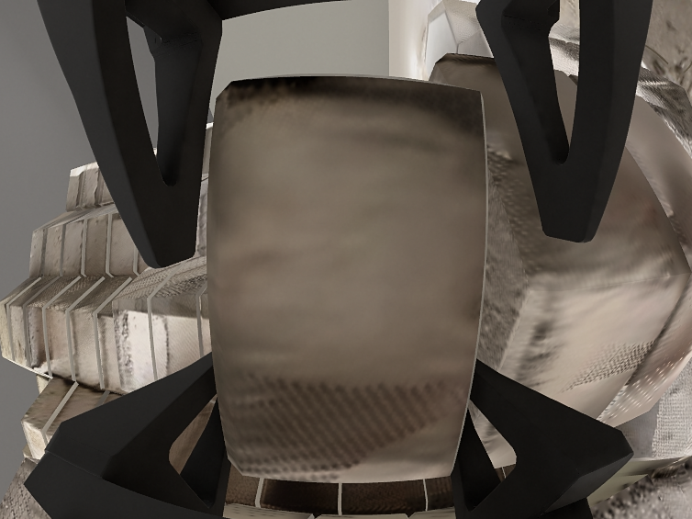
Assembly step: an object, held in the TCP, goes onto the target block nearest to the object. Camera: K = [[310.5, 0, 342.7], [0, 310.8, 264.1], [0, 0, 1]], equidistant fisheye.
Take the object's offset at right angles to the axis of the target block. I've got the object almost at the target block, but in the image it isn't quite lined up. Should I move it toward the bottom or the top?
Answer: bottom
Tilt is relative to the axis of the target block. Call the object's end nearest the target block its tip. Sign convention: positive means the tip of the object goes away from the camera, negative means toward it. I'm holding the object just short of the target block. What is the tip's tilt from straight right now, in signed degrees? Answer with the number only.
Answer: 3.8
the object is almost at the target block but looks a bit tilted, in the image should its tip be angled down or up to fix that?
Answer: its tip should be angled up.
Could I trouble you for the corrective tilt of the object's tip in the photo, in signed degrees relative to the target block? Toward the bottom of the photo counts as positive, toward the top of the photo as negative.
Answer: -4.3°
